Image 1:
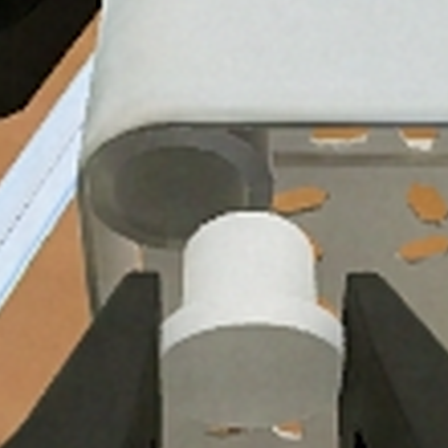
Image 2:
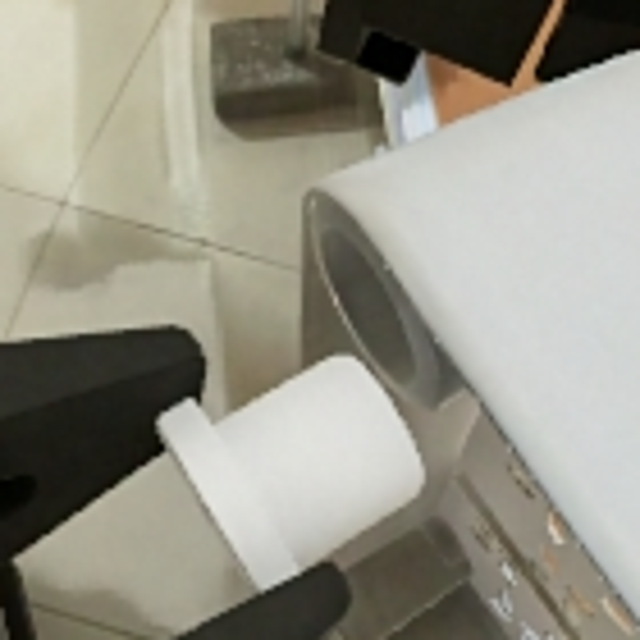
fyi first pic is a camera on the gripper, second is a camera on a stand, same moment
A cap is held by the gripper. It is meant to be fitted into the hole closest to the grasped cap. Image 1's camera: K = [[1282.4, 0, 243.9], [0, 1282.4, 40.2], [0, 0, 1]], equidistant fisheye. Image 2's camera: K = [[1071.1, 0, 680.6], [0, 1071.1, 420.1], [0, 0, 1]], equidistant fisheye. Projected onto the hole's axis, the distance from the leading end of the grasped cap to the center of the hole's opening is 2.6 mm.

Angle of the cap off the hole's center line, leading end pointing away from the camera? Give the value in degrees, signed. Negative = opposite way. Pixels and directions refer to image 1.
-1
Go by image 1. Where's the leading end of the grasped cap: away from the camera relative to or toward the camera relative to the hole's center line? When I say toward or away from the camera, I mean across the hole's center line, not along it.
Away
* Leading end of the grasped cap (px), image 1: (248, 249)
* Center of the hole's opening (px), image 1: (179, 193)
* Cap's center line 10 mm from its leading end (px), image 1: (250, 329)
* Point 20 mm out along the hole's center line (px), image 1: (175, 359)
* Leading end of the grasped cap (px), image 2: (383, 420)
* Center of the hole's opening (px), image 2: (367, 307)
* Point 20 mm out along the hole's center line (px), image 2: (142, 439)
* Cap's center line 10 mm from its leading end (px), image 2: (277, 485)
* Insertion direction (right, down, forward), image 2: [0.75, -0.50, 0.44]
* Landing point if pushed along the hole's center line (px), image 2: (410, 404)
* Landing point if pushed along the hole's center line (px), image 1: (248, 230)
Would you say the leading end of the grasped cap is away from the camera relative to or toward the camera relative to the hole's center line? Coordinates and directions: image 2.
Away
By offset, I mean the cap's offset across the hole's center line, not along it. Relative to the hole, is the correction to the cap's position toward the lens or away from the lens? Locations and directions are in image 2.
Toward the lens
